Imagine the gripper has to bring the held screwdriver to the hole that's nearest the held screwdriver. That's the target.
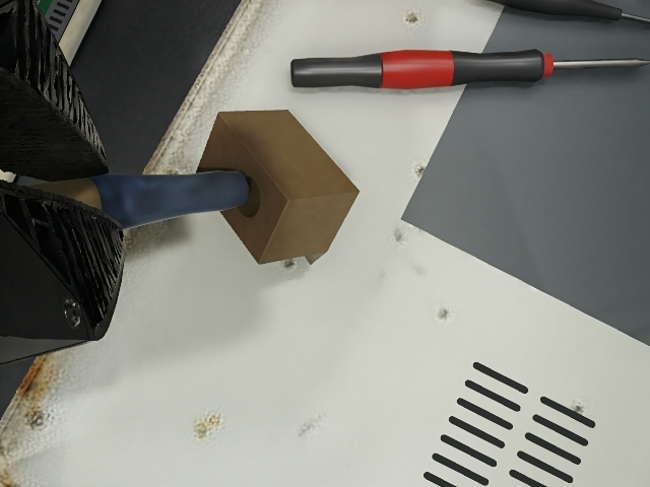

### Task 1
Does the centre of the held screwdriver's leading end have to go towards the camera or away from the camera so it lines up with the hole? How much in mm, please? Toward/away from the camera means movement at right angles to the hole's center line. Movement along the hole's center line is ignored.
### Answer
away, 2 mm
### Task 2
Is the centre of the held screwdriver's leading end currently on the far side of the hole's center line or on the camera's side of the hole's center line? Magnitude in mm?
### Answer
camera's side, 2 mm
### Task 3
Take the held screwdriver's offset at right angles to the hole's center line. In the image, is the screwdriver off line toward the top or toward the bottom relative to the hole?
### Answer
Toward the top
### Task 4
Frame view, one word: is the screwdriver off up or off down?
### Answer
up
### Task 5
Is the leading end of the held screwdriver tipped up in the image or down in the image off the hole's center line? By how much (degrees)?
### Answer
0°
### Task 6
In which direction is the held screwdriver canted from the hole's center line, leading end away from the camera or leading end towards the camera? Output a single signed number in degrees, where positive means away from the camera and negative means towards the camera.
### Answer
-2
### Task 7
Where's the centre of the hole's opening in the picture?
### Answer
[247, 196]
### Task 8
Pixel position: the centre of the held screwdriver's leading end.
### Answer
[244, 187]
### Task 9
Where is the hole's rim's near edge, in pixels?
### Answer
[260, 195]
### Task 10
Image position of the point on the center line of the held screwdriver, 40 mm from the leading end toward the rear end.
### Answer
[106, 203]
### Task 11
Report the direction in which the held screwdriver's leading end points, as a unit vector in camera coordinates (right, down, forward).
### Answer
[0.76, -0.14, 0.63]
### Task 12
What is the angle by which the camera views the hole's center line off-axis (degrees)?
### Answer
54°
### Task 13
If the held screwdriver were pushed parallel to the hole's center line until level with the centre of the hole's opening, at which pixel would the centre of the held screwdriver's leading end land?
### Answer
[250, 187]
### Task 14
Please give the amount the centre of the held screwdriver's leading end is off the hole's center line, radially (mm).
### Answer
3 mm
